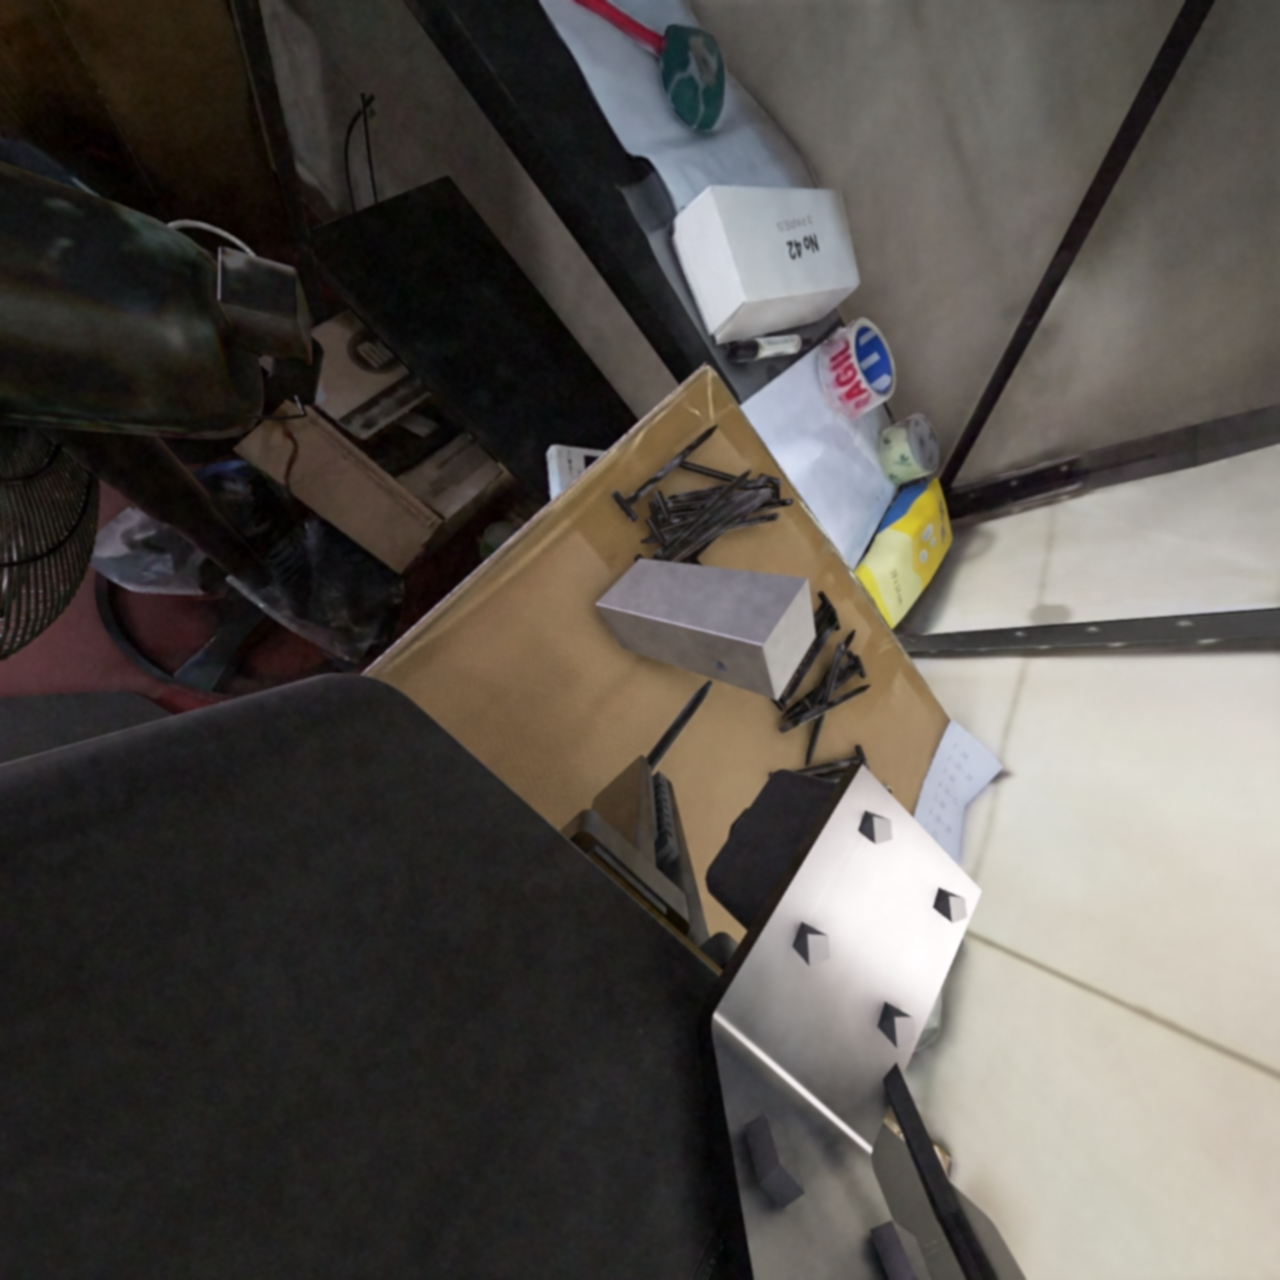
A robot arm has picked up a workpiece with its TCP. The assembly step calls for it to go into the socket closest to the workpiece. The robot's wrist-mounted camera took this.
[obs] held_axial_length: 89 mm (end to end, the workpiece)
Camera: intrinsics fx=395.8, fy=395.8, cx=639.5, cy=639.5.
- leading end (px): [711, 681]

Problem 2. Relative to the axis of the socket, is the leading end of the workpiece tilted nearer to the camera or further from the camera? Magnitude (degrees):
1° further
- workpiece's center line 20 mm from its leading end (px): [684, 717]
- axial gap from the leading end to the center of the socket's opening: 5.9 mm
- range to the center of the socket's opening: 16.6 cm

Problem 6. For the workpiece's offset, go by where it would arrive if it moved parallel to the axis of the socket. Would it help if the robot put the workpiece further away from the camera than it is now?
No

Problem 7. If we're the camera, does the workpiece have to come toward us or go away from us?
toward us
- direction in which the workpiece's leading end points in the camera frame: [0.61, -0.67, 0.43]
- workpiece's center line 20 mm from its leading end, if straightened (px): [684, 718]
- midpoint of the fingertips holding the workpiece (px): [632, 791]
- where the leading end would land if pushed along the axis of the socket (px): [718, 670]
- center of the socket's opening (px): [719, 665]
